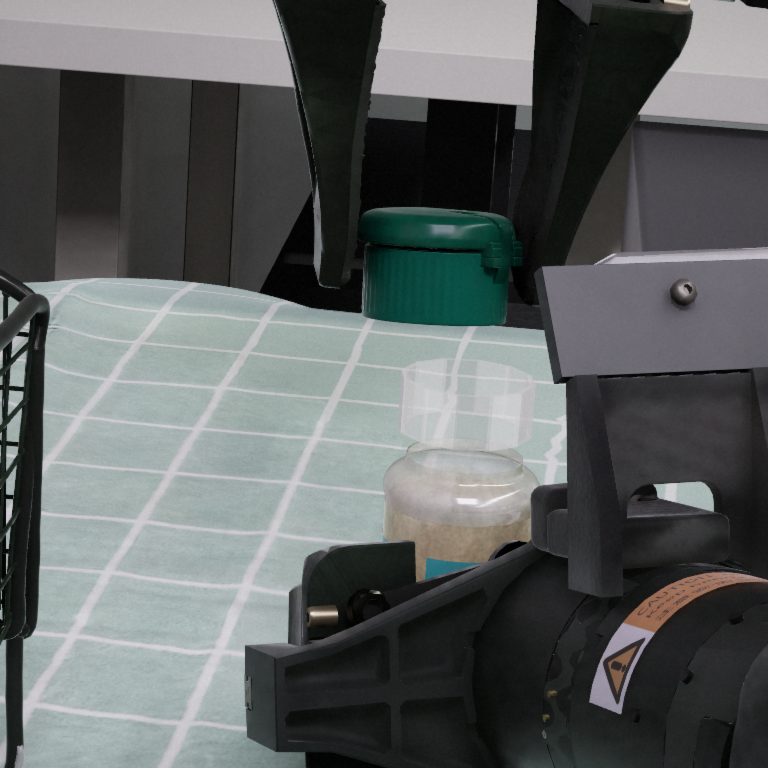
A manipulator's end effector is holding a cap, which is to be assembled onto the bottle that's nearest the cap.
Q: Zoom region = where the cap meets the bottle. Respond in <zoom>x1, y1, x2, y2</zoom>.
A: <zoom>250, 60, 630, 440</zoom>
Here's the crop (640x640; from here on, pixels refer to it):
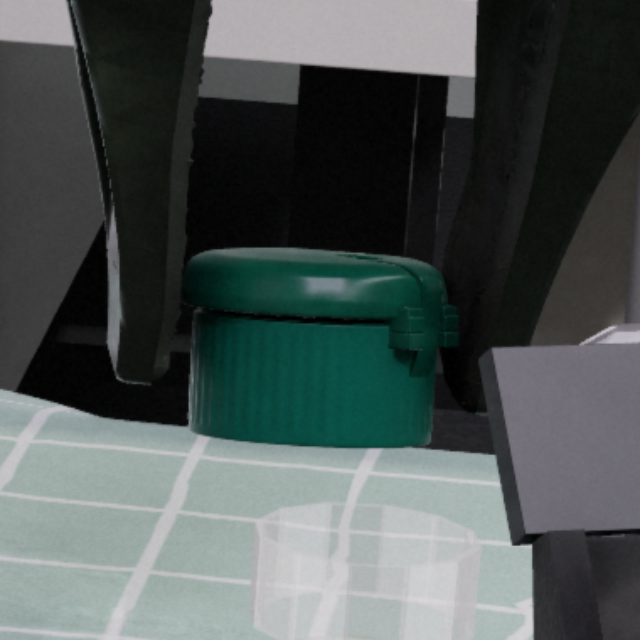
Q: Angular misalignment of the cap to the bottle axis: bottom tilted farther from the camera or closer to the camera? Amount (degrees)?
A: 10 degrees closer
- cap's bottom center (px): (309, 437)
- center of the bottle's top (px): (367, 534)
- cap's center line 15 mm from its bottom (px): (314, 328)
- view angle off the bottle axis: 74 degrees
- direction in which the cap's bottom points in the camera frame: [-0.05, 0.99, 0.11]
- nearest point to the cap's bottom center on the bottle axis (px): (374, 444)
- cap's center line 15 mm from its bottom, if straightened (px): (317, 331)
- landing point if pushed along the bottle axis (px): (302, 526)
